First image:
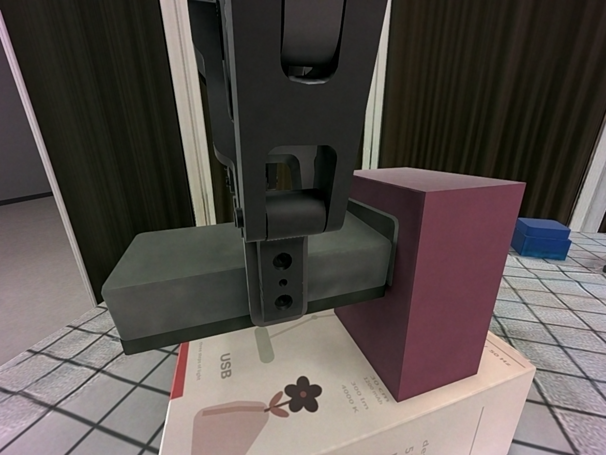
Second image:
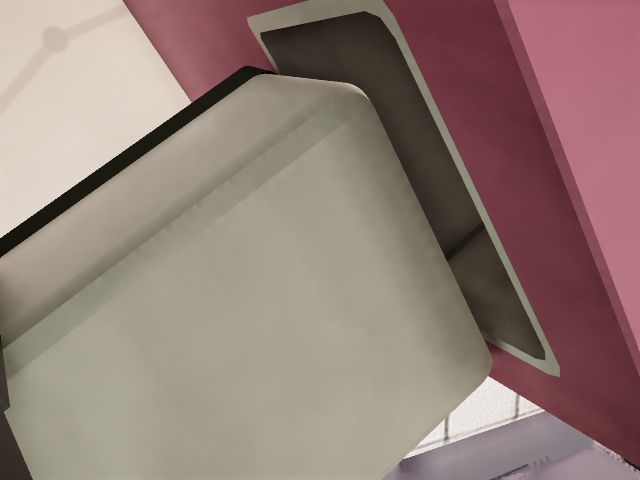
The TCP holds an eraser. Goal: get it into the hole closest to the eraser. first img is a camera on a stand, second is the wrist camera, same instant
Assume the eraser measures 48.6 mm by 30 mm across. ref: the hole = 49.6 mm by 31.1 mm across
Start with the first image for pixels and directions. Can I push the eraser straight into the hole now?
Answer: Not yet. Turn the eraser 4.5° counterclockwise, as seen from its back end. Move the eraser 7 mm toward the top of the picture and 1 mm to the far side. Then slide it straight in.
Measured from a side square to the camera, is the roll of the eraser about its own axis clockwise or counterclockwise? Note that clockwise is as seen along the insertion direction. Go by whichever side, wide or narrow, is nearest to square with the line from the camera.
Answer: clockwise
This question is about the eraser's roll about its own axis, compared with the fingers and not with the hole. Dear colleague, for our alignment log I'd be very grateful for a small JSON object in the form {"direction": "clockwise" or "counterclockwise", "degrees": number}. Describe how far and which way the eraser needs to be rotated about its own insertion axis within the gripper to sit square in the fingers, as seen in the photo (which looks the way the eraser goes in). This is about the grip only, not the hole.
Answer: {"direction": "counterclockwise", "degrees": 1.9}
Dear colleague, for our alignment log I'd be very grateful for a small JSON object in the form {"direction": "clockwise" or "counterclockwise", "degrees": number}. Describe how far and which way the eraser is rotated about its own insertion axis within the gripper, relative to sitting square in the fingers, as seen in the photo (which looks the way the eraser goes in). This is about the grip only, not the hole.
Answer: {"direction": "clockwise", "degrees": 1.9}
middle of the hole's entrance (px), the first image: (364, 235)
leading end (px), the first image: (364, 248)
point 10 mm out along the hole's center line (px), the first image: (347, 237)
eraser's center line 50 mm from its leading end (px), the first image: (273, 263)
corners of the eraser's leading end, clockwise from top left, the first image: (346, 208), (394, 241), (386, 296), (343, 252)
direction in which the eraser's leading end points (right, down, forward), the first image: [0.95, -0.13, 0.28]
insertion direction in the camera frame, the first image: [0.95, -0.11, 0.28]
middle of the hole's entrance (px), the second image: (400, 193)
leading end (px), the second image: (378, 212)
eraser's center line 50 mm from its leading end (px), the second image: (78, 459)
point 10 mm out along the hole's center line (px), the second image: (343, 241)
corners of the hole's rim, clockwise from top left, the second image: (255, 29), (381, 8), (552, 367), (410, 293)
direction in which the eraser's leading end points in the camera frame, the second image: [0.76, -0.62, 0.22]
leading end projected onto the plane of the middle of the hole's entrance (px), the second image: (386, 206)
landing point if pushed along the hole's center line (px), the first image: (366, 247)
